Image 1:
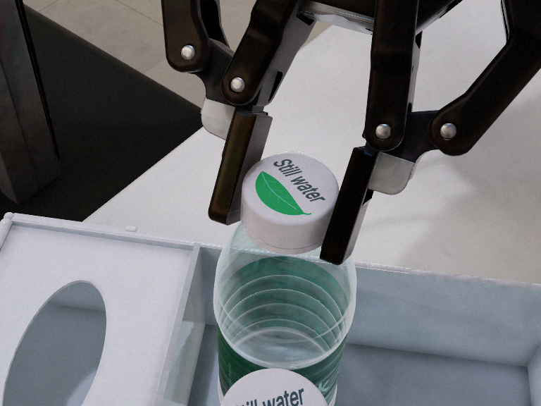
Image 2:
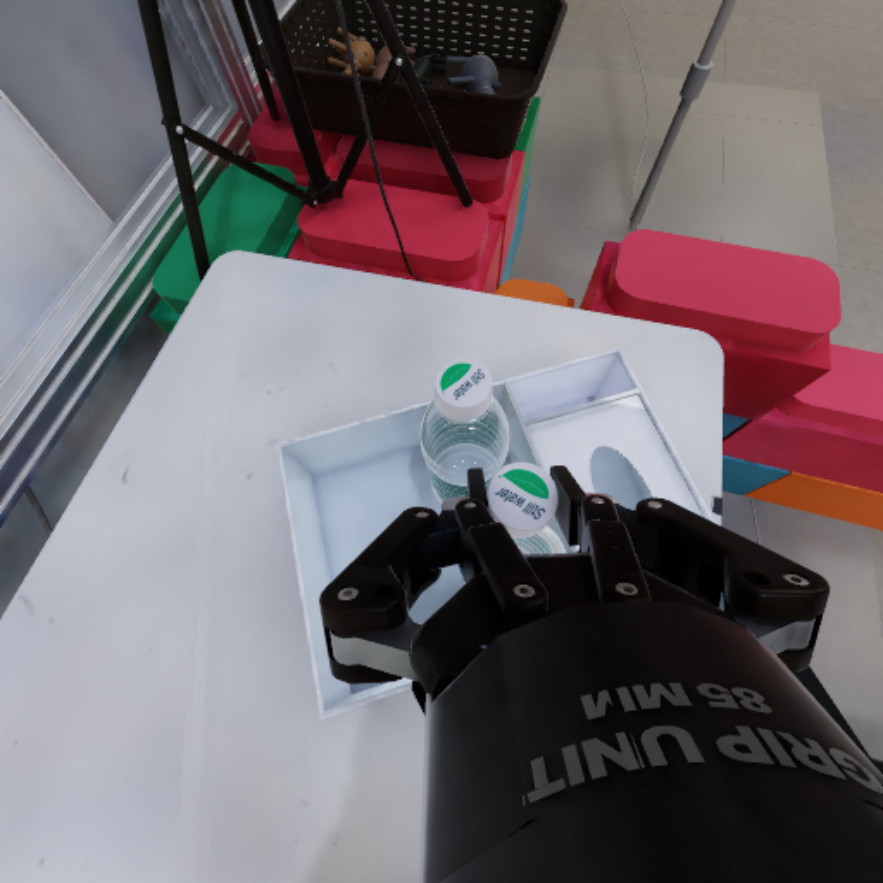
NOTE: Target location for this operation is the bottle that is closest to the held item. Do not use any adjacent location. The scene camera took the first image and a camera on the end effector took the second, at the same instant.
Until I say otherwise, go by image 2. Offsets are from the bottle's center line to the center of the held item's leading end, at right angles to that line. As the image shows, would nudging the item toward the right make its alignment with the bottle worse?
No

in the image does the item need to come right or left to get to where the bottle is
right

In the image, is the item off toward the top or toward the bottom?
Top
